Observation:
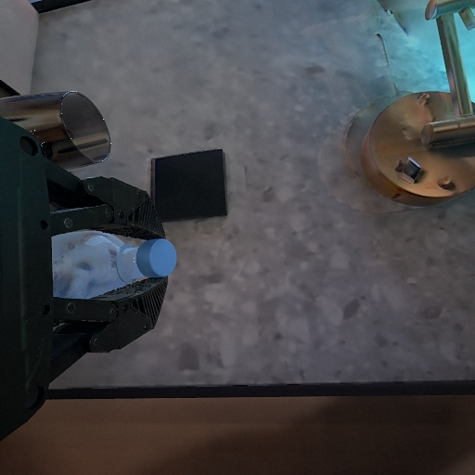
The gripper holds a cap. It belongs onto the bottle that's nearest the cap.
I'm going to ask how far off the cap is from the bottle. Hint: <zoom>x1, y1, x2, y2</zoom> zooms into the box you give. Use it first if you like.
<zoom>100, 210, 200, 310</zoom>
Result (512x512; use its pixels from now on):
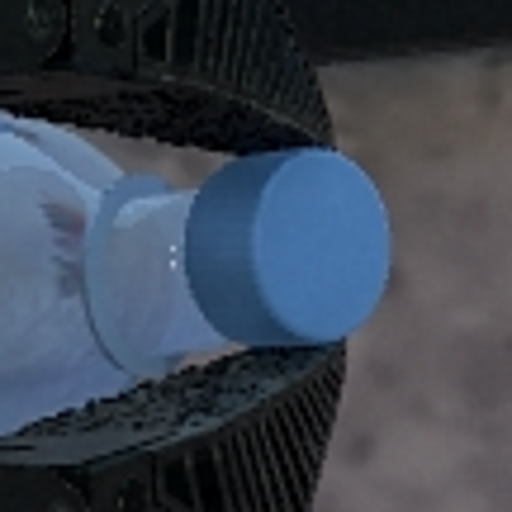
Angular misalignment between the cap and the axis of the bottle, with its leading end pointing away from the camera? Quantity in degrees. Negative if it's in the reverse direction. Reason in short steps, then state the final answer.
If it were straight, the cap would be seen about 62° from end-on
It's seen about 44° from end-on
Its back end leans 62 - 44 = 18° towards the camera, so its leading end points away from the camera
Answer: 18
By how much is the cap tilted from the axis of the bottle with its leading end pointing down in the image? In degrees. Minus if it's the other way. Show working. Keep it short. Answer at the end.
Leading end at [261, 250]
10 mm back along its center line: [308, 246]
If it were straight, that would be at [321, 244]
The difference has a component of 0.6 px down in the image
At about 6.43 px/mm, that's 0.6 / 6.43 = 0.1 mm
Its back end leans asin(0.1 / 10) = 1° that way, so its leading end points up in the image
Answer: -1
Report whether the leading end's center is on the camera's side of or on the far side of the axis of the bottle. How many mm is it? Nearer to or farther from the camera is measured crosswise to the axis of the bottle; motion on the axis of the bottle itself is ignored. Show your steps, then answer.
Leading end at [261, 250], bottle at [212, 268]
Gap along the axis ≈ 7.0 mm
Pushed straight on, it lands at [220, 254]
Its miss has a component of 8.4 px away from the camera
Scale that way ≈ 3.4 px/mm
Offset = 8.4 / 3.4 = 2.5 mm
Answer: Far side, 2.5 mm
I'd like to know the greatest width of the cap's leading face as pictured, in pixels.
192 px
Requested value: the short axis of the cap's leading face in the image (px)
147 px
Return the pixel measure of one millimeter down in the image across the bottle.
6.4
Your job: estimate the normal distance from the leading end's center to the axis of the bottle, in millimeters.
3.3 mm
